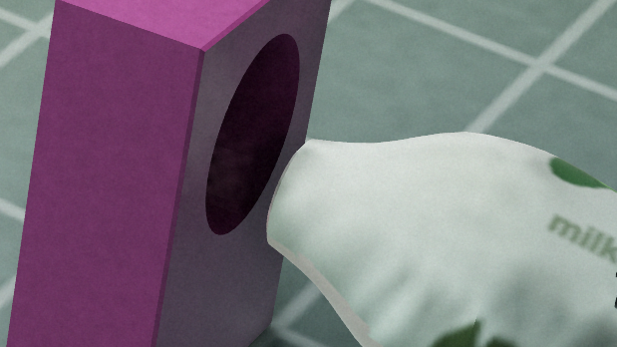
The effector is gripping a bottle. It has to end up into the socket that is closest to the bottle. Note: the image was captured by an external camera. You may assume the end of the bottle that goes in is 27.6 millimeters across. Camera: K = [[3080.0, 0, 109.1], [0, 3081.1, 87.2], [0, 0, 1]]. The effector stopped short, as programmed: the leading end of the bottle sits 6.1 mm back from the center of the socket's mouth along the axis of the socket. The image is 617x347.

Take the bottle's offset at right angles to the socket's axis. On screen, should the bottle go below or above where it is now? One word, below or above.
above
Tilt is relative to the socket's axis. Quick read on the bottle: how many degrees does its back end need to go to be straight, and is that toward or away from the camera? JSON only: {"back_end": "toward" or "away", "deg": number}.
{"back_end": "toward", "deg": 3}
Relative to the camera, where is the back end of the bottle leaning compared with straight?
Away from the camera
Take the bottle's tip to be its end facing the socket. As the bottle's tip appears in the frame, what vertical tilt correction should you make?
Tip tilted down
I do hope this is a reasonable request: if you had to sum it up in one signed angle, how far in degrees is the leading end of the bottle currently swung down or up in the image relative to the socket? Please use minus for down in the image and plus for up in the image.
+3°
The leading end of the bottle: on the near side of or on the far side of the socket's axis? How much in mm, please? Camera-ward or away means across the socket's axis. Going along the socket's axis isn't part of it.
5.6 mm to the far side
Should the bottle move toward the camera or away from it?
toward
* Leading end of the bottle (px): (287, 190)
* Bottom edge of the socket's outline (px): (217, 234)
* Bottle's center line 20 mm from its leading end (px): (410, 241)
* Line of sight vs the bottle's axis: 76°
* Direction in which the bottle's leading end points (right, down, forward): [-0.88, -0.36, 0.31]
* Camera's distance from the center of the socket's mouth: 45.4 cm
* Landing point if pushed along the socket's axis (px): (250, 176)
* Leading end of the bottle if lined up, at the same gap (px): (290, 148)
